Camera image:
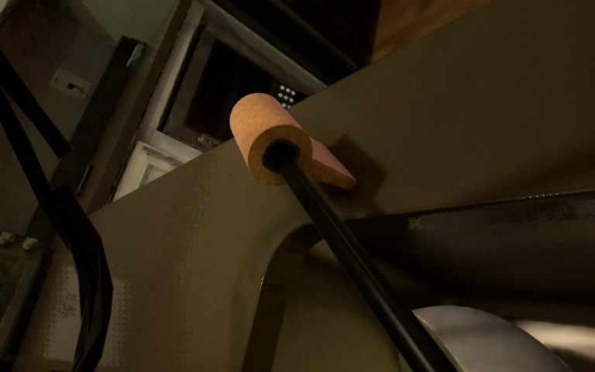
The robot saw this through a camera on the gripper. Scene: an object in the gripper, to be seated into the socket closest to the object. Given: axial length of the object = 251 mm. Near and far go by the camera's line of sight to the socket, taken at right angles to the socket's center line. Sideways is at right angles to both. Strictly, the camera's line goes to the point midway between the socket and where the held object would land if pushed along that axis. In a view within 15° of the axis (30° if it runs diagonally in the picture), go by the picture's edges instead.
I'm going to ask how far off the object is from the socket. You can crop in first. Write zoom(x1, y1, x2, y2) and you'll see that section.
zoom(240, 130, 340, 230)
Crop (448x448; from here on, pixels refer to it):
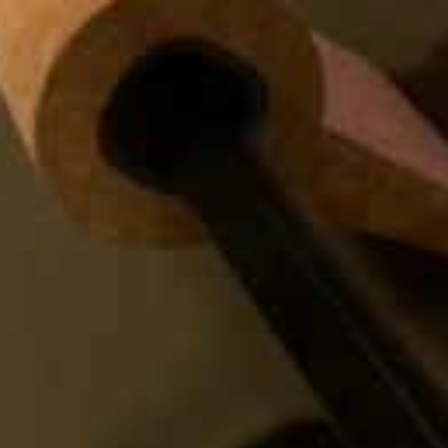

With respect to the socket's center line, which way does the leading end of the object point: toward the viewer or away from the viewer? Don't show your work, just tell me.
toward

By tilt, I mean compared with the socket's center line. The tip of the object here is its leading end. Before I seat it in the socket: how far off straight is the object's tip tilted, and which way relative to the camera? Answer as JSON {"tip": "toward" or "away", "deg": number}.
{"tip": "toward", "deg": 2}

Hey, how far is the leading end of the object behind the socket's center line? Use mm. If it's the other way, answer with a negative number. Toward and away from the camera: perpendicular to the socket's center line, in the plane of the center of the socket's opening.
3.6

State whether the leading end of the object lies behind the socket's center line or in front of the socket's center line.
behind

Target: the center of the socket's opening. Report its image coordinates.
(183, 118)

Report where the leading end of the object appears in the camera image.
(211, 163)

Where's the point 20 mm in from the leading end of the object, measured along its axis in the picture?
(293, 276)

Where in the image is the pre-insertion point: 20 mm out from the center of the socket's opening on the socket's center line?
(251, 223)

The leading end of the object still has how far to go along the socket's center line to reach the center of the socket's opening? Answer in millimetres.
3.4 mm

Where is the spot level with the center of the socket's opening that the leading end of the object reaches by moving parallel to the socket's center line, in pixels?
(201, 146)
